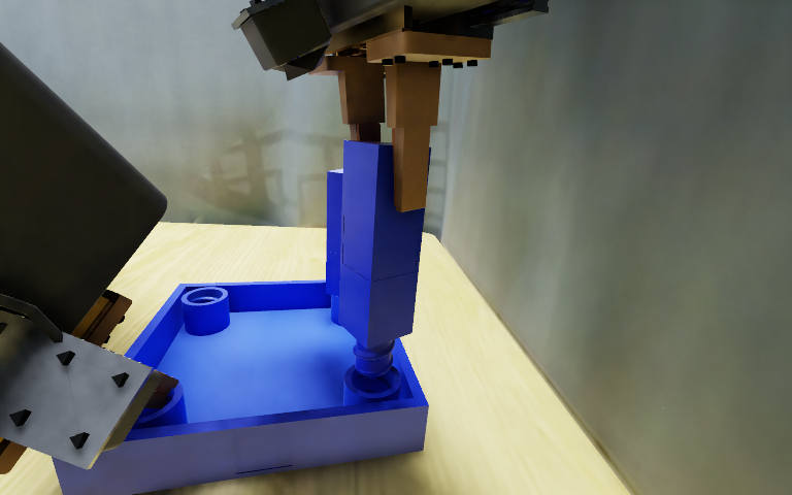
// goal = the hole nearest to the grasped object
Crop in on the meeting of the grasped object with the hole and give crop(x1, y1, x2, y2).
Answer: crop(270, 210, 470, 410)
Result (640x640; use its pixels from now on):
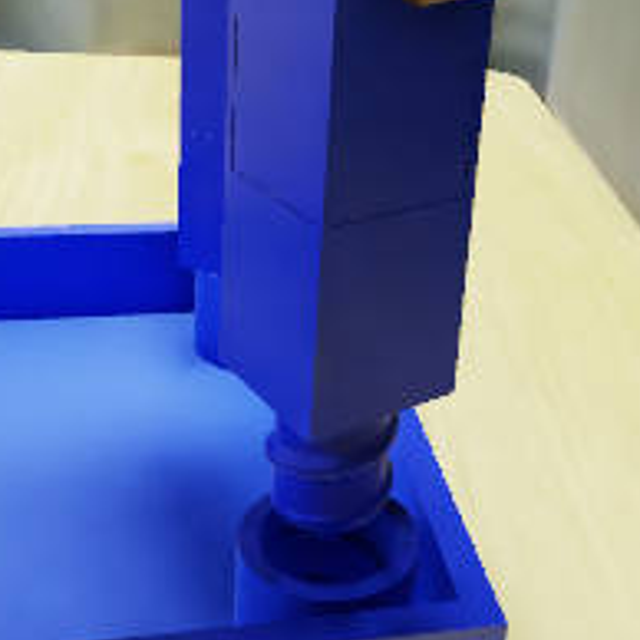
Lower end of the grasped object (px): [326, 499]
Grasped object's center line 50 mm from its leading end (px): [343, 244]
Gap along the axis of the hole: 1.5 mm
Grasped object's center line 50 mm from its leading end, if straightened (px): [342, 244]
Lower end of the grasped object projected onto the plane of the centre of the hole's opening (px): [326, 506]

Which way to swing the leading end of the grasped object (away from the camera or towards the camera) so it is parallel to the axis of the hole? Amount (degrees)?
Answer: 0 degrees

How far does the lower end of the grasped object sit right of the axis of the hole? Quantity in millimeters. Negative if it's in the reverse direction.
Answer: -0.8

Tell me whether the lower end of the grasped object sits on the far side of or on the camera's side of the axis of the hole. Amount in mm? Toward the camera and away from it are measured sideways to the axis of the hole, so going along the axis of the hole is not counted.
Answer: Far side, 7.9 mm

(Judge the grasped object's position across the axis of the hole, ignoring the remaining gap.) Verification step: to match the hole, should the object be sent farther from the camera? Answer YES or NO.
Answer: NO

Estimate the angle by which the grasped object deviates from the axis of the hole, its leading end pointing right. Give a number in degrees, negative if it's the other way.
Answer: 0
